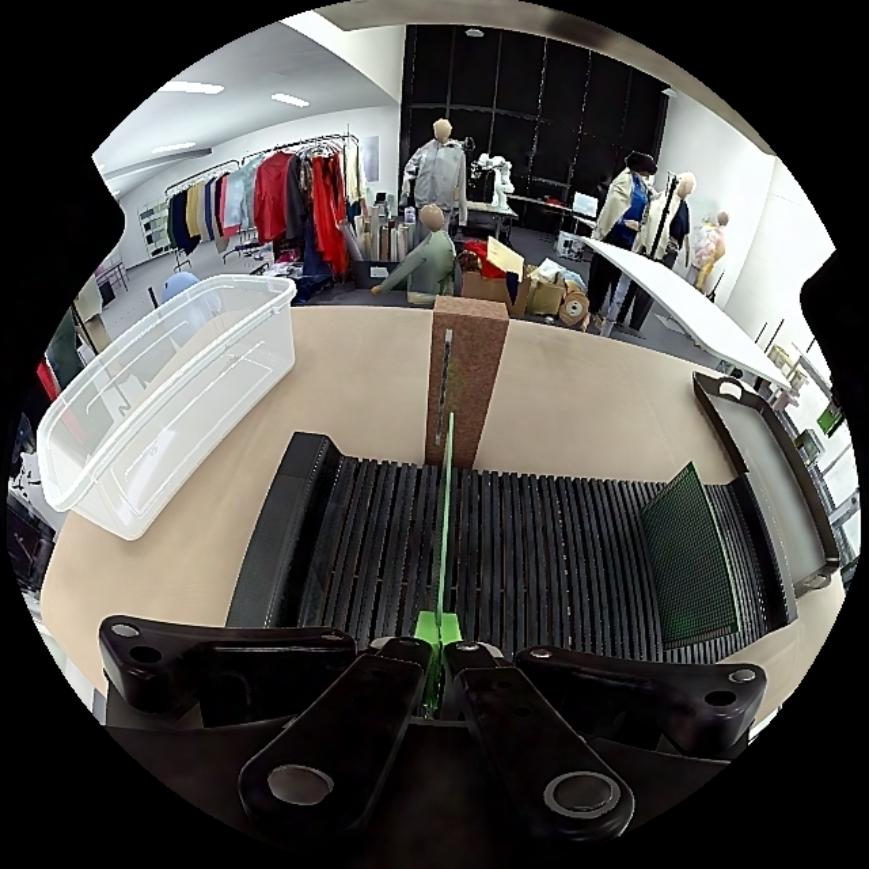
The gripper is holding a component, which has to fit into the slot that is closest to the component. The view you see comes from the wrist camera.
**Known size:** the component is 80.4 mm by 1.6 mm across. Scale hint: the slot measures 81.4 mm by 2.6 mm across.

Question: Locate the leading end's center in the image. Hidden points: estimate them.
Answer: (444, 461)

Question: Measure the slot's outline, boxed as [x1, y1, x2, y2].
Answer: [436, 341, 450, 438]

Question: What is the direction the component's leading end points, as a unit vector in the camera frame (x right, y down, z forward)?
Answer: [0.07, -0.72, 0.69]

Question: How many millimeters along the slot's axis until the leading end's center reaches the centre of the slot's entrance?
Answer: 33.2 mm

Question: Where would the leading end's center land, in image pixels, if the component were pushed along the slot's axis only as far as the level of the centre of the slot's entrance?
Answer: (447, 421)

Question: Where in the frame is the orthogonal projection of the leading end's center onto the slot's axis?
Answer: (438, 436)

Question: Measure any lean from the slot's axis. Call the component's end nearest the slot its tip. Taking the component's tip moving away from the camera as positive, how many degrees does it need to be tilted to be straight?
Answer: -2.9°

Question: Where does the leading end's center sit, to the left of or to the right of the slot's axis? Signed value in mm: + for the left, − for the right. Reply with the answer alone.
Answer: -4.7

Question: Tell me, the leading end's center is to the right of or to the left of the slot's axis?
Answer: right

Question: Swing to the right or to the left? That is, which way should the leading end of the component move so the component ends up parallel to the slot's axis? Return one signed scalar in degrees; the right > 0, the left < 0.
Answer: 0.4

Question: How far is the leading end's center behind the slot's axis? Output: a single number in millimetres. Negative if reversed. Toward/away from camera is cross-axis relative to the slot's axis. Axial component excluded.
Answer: 22.2

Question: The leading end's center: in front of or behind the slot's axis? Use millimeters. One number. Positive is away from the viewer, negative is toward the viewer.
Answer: 22.2

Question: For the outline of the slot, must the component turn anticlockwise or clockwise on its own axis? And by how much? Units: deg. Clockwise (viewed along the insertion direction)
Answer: 0.4 degrees anticlockwise
